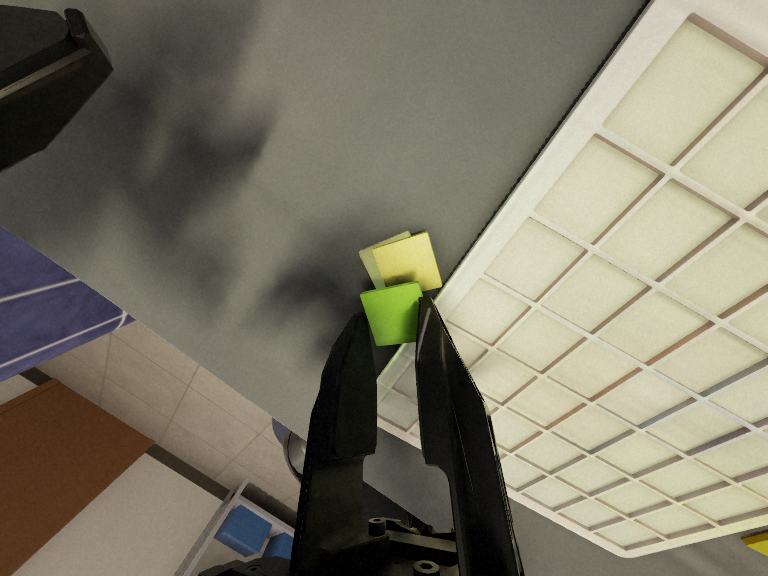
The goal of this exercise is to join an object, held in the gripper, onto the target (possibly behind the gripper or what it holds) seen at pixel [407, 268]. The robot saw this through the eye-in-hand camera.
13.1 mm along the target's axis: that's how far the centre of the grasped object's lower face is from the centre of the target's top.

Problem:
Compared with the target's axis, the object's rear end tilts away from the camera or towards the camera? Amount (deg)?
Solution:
towards, 4°

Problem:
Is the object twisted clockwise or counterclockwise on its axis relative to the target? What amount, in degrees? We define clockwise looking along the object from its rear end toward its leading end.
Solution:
clockwise, 2°

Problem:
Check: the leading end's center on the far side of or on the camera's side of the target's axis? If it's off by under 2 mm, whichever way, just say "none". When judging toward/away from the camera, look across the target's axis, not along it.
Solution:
far side

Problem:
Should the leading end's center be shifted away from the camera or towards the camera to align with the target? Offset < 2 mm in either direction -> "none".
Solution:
towards

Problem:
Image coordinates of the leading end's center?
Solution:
[397, 314]

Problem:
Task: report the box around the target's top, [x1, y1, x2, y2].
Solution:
[371, 231, 443, 299]

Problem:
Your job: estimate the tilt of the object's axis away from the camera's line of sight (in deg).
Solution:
28°

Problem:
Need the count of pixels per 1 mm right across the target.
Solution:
2.1

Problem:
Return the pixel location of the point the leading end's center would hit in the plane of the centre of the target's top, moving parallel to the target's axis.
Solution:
[401, 300]

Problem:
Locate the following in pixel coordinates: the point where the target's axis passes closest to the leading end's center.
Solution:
[403, 278]
